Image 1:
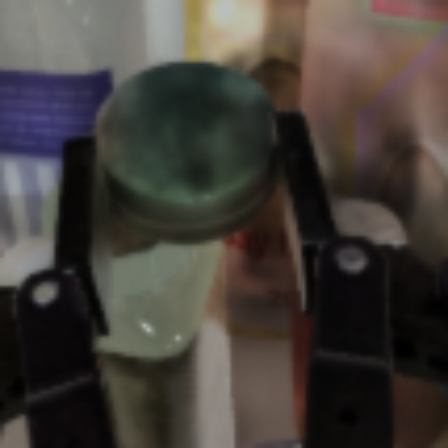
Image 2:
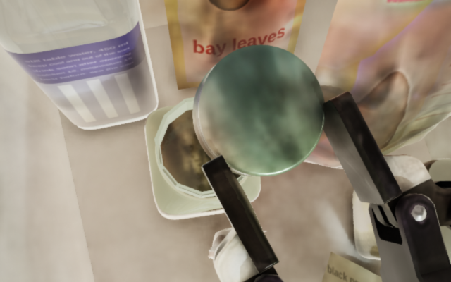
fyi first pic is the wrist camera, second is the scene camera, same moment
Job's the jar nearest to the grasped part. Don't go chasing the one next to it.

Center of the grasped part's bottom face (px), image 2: [252, 114]
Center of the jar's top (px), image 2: [206, 144]
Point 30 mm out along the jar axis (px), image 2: [209, 125]
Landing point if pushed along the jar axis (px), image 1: [191, 198]
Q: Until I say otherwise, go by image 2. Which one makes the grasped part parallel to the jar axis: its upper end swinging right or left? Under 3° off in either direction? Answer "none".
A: Left
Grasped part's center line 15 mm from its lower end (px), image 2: [263, 111]
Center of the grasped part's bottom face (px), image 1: [188, 166]
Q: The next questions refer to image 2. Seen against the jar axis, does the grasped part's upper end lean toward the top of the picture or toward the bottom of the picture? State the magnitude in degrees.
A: Down, 11°
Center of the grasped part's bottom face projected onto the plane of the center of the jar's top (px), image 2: [248, 121]
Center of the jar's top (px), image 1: [116, 205]
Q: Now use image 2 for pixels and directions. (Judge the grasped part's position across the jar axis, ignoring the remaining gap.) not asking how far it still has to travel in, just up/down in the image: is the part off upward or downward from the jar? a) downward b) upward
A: b
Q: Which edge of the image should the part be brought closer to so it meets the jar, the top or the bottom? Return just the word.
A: bottom
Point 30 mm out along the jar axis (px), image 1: [102, 107]
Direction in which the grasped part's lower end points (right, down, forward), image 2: [-0.18, 0.02, 0.98]
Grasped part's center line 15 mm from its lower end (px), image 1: [184, 125]
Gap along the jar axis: 10.1 mm
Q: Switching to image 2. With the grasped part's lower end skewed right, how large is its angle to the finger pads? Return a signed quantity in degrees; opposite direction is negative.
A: -3
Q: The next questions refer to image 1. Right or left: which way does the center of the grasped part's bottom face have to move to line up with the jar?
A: Left
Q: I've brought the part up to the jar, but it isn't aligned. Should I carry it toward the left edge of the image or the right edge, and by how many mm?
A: The left edge, 18.9 mm
